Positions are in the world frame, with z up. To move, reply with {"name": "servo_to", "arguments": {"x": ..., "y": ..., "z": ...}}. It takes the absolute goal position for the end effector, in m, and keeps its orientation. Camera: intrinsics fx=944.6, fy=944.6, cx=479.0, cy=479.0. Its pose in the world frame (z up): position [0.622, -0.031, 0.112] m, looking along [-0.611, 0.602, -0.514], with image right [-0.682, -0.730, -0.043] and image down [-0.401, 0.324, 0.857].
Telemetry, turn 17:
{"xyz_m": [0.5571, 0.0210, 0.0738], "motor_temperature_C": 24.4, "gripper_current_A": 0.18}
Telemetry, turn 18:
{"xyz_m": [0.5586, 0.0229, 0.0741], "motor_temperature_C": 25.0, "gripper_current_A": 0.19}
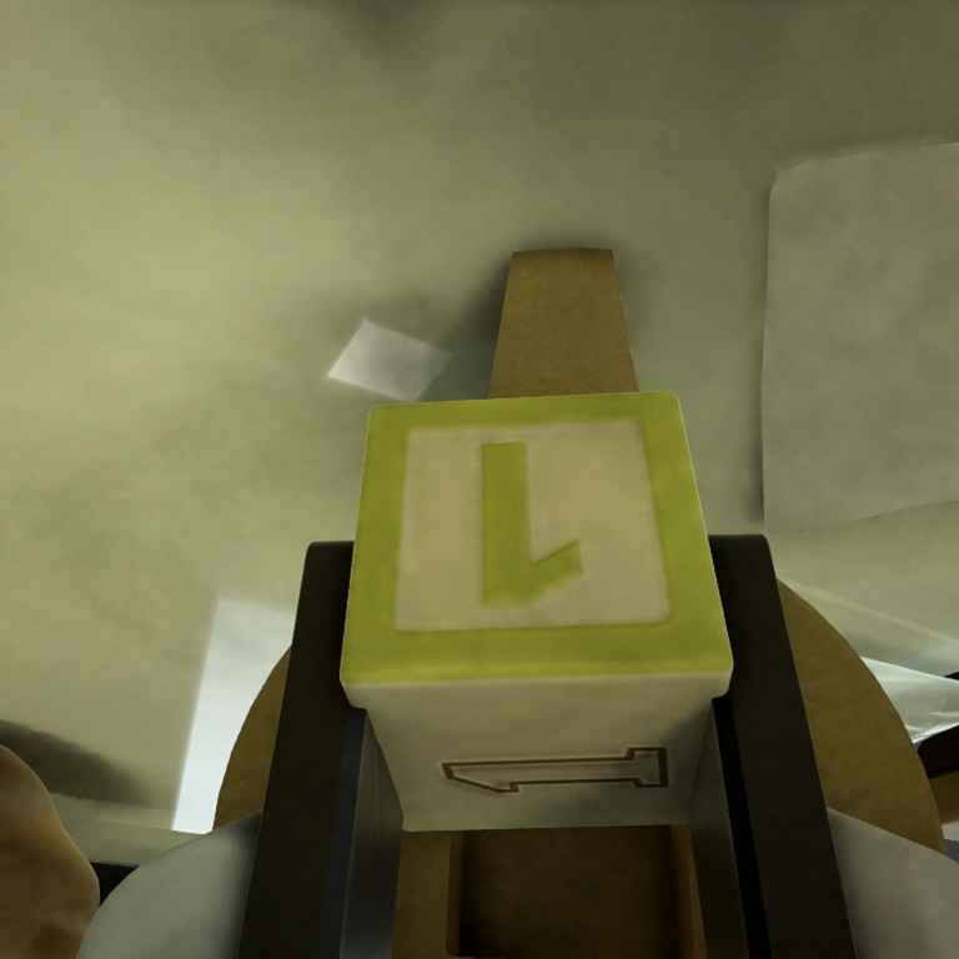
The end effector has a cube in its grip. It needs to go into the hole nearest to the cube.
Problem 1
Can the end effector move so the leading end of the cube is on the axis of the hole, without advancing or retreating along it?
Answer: {"name": "servo_to", "arguments": {"x": 0.5568, "y": 0.0206, "z": 0.0811}}
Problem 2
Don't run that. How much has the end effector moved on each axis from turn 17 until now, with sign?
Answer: [0.0015, 0.0019, 0.0003]
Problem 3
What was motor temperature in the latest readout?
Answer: 25.0 C
